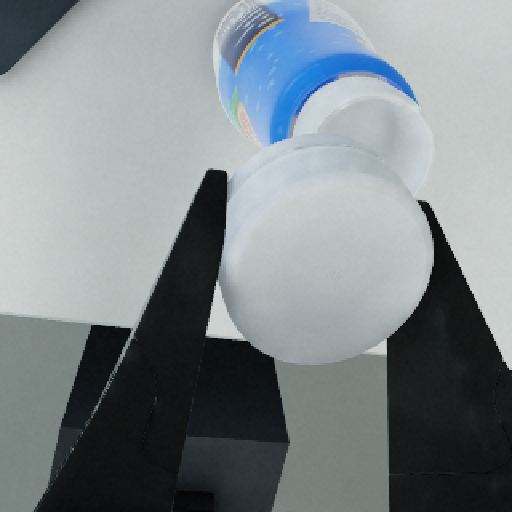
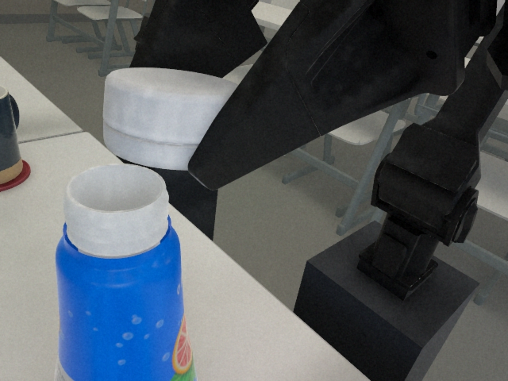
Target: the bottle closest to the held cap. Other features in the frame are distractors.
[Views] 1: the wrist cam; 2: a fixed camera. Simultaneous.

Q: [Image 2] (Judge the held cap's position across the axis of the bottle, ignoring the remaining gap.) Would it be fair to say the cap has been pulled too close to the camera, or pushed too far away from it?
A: pulled

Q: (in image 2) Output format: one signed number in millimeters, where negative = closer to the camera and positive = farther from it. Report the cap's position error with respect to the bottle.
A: -8.8

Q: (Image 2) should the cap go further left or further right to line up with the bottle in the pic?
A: further left

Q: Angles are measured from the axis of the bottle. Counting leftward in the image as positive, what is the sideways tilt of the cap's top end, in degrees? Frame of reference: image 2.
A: -2°

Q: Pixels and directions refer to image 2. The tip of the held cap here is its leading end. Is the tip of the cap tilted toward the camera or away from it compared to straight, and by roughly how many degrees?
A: Toward the camera, 7°

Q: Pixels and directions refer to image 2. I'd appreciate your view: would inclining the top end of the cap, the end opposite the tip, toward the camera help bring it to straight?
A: Yes
